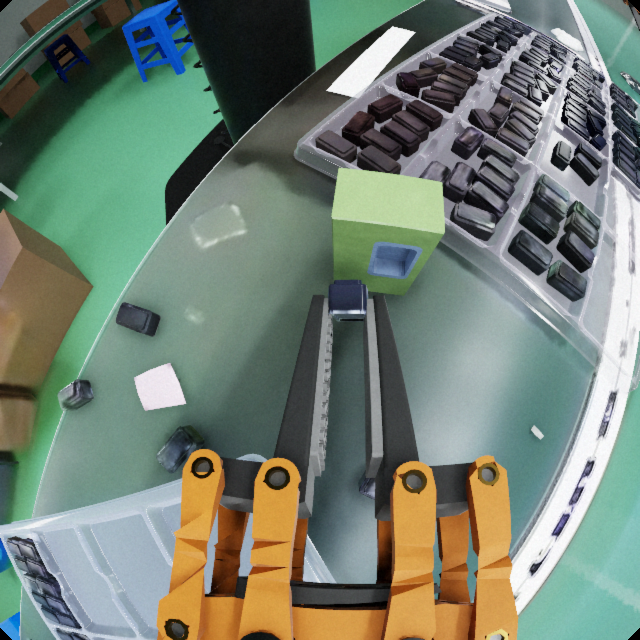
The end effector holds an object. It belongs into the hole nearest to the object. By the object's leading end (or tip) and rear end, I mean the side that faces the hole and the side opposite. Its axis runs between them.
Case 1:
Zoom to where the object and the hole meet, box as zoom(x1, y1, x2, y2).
zoom(250, 190, 470, 410)
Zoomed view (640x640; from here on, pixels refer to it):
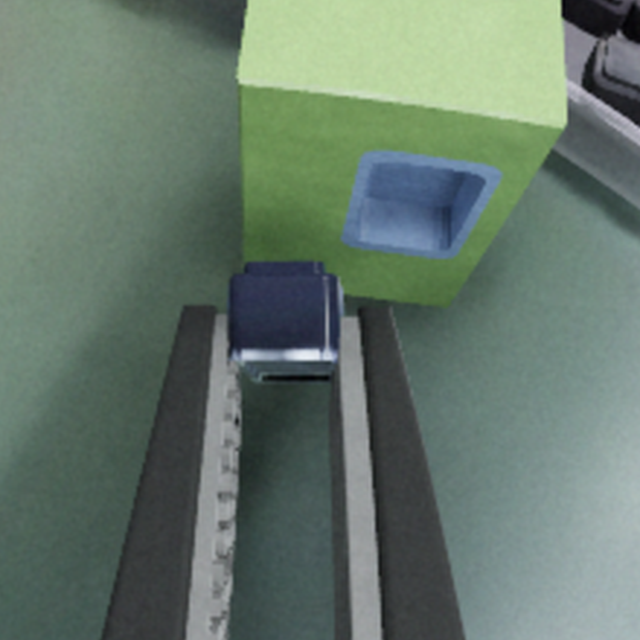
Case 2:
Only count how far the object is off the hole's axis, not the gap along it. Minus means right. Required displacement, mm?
-17 mm
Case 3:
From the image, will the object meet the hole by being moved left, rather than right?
No
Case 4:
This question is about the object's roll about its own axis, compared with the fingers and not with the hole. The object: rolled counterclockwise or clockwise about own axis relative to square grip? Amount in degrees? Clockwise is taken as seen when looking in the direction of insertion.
Counterclockwise, 6°
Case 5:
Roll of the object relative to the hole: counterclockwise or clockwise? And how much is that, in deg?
Counterclockwise, 7°
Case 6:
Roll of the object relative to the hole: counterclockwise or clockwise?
Counterclockwise
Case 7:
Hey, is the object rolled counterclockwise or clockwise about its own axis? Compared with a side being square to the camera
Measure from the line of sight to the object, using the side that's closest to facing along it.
Counterclockwise
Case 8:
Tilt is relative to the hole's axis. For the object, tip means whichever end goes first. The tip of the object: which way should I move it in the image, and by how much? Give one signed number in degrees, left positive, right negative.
-6°
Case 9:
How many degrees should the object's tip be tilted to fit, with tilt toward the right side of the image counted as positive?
6°
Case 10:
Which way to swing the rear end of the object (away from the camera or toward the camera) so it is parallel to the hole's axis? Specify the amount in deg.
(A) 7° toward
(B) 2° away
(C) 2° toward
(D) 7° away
A
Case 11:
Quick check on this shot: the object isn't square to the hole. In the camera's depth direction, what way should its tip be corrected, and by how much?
Away from the camera, 7°
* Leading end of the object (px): [291, 280]
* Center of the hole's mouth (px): [414, 210]
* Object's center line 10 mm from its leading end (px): [291, 350]
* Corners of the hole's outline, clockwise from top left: [372, 159], [490, 175], [447, 253], [351, 240]
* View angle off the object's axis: 77°
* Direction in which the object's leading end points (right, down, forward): [0.02, -0.99, 0.11]
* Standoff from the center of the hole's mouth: 13 mm
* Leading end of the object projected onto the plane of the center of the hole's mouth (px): [301, 197]
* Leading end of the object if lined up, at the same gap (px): [408, 294]
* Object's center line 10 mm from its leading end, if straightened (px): [283, 347]
